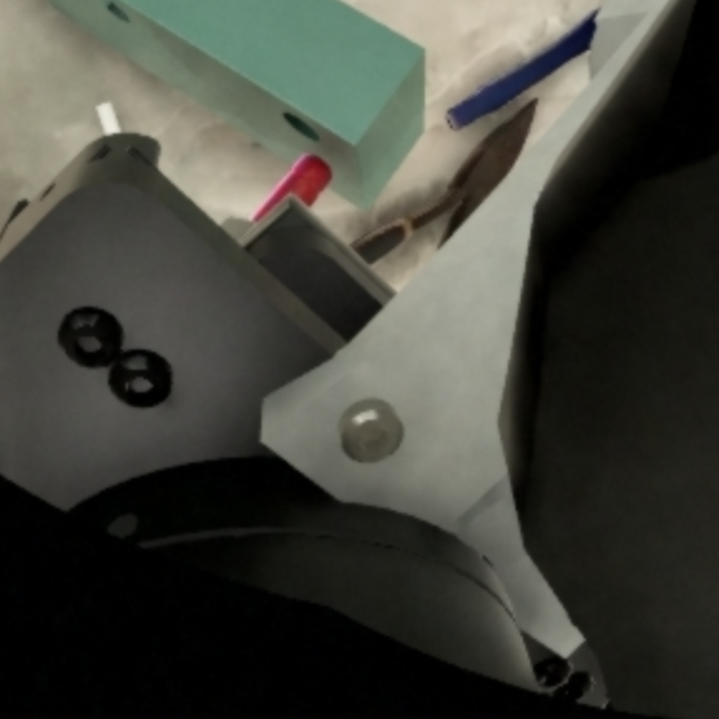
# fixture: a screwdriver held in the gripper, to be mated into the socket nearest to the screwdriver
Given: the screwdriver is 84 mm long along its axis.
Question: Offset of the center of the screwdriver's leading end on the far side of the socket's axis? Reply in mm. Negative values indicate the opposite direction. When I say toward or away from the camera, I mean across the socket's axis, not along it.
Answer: +2.1
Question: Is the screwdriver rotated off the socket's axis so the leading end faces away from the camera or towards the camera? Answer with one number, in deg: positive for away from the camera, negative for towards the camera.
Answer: -4
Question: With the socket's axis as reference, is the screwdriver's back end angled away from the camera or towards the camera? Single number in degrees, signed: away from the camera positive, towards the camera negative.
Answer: +4
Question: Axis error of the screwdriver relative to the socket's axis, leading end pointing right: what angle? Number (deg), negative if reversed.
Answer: +2
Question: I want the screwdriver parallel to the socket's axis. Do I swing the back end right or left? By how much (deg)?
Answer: 2 degrees right
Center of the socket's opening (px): [301, 127]
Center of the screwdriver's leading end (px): [323, 160]
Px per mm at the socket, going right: 4.8
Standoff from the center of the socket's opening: 2.4 mm
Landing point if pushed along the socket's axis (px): [329, 151]
